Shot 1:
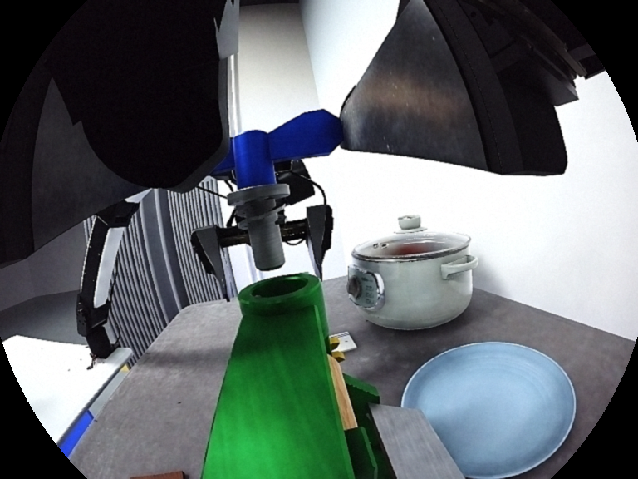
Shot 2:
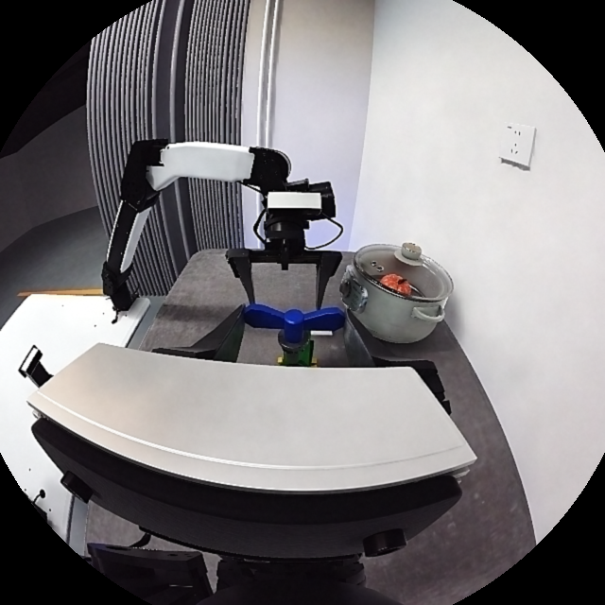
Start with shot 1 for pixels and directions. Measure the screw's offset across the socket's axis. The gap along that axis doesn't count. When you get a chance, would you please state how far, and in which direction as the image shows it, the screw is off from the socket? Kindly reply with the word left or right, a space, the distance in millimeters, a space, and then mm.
left 1 mm
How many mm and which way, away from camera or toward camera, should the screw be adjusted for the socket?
11 mm toward the camera.
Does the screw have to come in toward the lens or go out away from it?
in
